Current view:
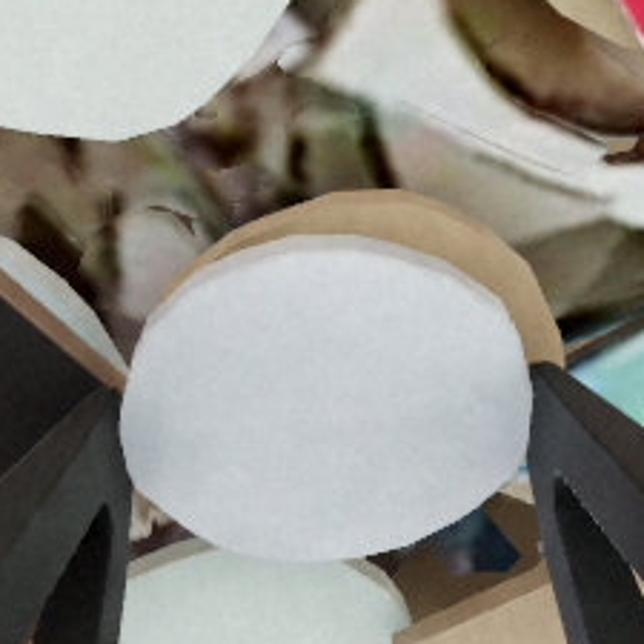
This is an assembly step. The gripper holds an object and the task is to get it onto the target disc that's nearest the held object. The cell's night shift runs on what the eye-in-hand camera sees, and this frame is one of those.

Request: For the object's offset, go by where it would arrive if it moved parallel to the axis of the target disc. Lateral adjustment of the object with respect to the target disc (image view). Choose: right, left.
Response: Right

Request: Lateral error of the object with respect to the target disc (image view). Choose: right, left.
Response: Left

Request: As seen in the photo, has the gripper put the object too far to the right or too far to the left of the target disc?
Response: It has put it too far to the left.
